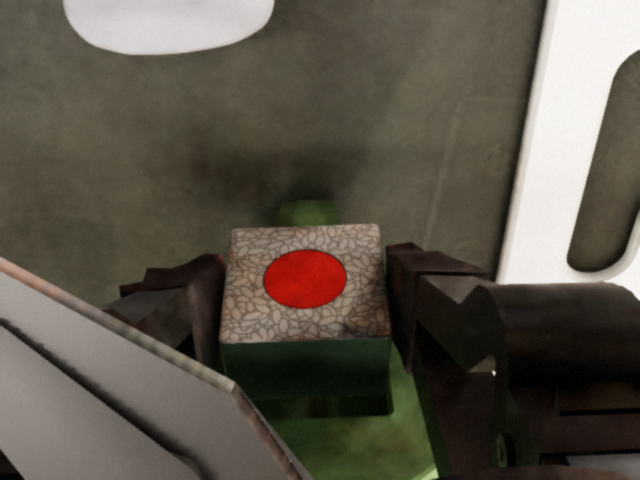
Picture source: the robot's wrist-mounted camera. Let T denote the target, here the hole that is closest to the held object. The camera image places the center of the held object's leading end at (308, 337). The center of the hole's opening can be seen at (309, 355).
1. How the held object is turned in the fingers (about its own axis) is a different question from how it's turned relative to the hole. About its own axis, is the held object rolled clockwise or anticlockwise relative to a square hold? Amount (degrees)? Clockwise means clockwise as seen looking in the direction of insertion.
Clockwise, 1°

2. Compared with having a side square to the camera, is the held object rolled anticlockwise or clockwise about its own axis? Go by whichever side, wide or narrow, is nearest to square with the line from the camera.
Clockwise

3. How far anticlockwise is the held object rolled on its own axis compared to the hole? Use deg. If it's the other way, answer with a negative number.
0

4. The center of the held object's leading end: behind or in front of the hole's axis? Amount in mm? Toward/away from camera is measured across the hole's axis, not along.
Behind, 4.3 mm

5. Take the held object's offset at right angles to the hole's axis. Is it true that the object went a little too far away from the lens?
Yes

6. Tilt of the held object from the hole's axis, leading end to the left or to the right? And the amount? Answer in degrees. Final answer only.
0°

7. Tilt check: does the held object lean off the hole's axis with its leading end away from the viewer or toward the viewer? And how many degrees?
Away, 4°

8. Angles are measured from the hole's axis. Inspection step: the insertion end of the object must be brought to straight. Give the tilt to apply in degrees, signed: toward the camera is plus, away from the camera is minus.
4°
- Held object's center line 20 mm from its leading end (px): (305, 279)
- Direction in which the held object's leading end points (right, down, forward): [0.03, 0.74, 0.67]
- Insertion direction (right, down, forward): [0.03, 0.79, 0.61]
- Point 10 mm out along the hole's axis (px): (307, 326)
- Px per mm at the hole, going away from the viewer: 3.1
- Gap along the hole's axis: 2.0 mm
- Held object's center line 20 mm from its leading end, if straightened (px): (305, 274)
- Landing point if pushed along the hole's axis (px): (309, 342)
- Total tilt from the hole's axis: 4°
